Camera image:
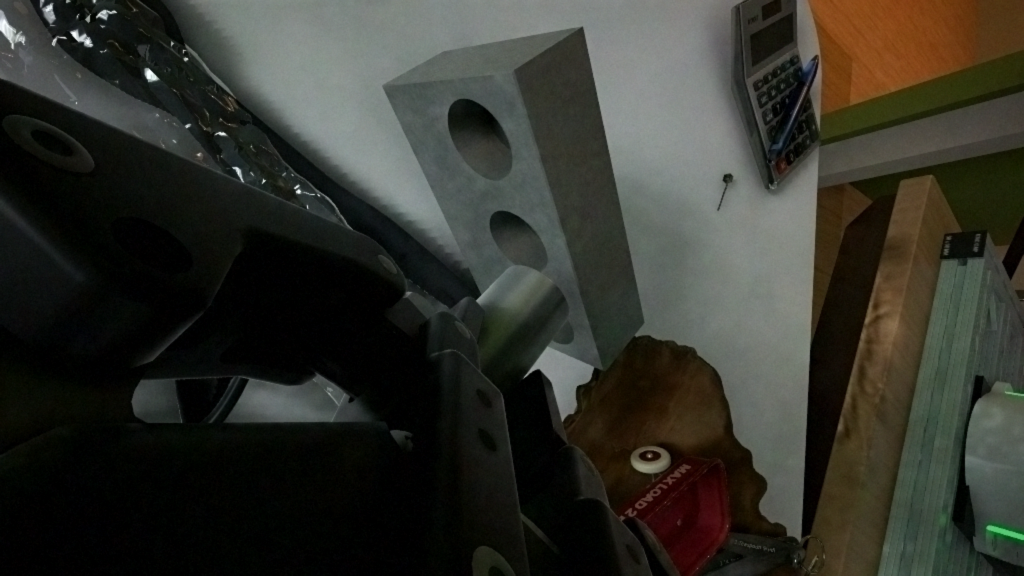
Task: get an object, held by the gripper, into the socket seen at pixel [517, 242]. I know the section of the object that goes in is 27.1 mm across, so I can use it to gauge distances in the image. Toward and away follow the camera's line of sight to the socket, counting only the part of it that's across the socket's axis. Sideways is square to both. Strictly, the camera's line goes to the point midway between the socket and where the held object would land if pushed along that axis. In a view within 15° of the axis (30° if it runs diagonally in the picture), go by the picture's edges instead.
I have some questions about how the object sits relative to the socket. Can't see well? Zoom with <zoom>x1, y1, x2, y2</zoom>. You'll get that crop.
<zoom>370, 160, 740, 530</zoom>
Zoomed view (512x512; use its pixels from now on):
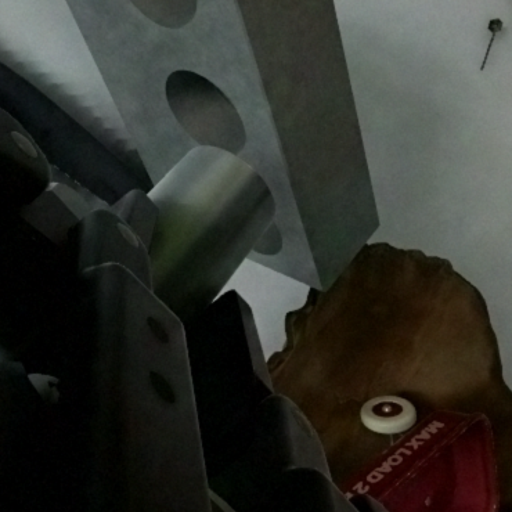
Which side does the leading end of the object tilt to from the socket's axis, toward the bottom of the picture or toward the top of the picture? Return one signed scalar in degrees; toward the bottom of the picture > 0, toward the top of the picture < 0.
-3
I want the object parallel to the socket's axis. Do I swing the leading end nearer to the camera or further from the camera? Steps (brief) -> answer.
If it were straight, the object would be seen about 62° from end-on
It's seen about 58° from end-on
Its back end leans 62 - 58 = 4° nearer to the camera, so its leading end points further from the camera
Answer: nearer
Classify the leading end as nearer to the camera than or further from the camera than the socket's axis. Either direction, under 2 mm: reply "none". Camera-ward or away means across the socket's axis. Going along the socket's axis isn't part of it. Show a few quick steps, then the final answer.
Leading end at x=230, y=186, socket at x=204, y=114
Gap along the axis ≈ 17.6 mm
Pushed straight in, it lands at x=273, y=144
Its miss has a component of 29.7 px nearer to the camera
Scale that way ≈ 1.98 px/mm
Offset = 29.7 / 1.98 = 15.0 mm
Answer: nearer
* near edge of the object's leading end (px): x=254, y=167
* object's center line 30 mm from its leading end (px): x=155, y=274
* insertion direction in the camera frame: [0.65, -0.62, 0.44]
